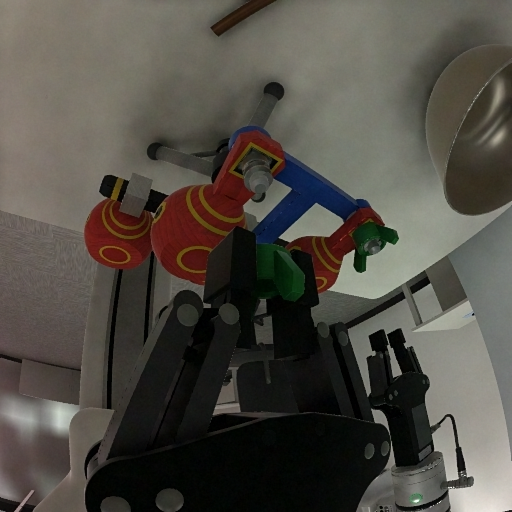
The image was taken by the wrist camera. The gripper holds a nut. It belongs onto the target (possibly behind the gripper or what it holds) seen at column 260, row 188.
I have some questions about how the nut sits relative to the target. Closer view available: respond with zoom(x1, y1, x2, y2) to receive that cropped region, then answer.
zoom(140, 130, 370, 360)
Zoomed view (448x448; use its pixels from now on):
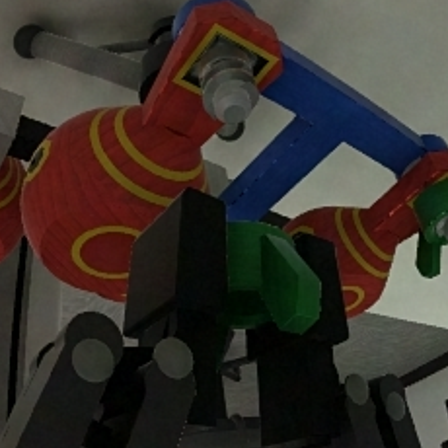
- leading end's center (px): (240, 248)
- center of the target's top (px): (234, 114)
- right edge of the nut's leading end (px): (294, 244)
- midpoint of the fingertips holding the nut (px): (235, 248)
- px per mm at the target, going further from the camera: 4.0
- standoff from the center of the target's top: 24.5 mm
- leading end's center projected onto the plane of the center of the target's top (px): (222, 145)
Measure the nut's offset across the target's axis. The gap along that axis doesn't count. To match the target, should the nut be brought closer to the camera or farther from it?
Closer
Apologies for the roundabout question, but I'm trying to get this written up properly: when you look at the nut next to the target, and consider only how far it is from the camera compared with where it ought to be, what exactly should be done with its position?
Move it closer to the camera
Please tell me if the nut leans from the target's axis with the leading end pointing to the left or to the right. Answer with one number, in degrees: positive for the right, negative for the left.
7
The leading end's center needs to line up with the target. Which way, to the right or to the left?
right
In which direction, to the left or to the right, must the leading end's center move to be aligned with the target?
right
